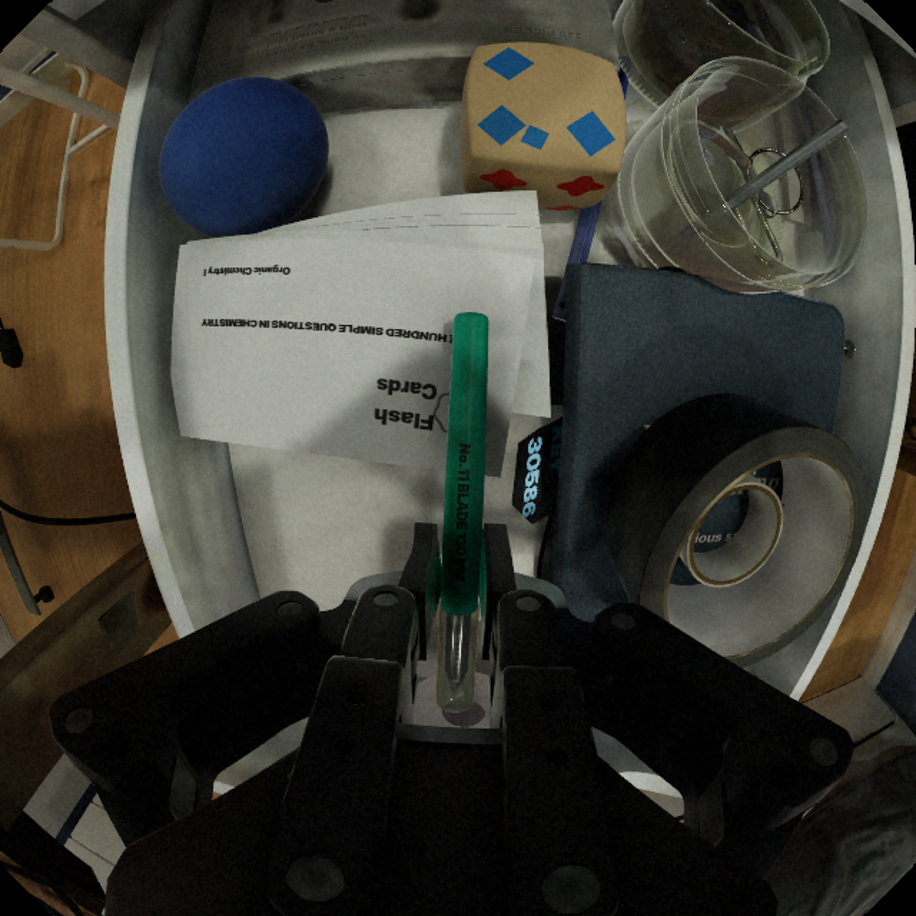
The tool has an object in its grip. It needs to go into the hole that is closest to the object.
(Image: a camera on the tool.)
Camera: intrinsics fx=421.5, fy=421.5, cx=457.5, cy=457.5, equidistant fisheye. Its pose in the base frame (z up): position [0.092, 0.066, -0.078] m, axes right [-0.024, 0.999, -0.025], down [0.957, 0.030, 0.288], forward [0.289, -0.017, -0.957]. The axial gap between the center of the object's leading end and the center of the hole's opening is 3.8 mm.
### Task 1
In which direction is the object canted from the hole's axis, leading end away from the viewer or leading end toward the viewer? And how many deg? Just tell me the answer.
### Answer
toward, 8°
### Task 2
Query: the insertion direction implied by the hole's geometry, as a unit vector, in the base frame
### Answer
[1.00, -0.02, 0.00]
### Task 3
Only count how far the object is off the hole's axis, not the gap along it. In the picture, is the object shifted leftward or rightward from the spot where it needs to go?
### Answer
It's shifted leftward.
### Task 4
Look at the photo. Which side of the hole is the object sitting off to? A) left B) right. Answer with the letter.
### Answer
A
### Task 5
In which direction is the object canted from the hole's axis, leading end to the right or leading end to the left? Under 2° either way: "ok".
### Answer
ok
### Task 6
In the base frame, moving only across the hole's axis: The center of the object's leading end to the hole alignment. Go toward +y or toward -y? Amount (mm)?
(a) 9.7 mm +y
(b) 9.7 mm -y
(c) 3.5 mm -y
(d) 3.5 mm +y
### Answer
d
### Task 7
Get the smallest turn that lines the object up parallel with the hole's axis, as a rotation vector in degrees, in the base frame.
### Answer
[0, 8, 0]
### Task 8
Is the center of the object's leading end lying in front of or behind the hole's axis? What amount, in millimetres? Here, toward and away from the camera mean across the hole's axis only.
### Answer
in front, 1.7 mm
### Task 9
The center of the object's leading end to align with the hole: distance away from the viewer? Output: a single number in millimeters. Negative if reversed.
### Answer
1.7
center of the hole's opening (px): (463, 712)
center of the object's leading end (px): (454, 709)
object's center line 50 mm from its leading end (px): (460, 591)
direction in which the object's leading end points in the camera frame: [-0.04, 0.99, 0.16]
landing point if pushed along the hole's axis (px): (453, 715)
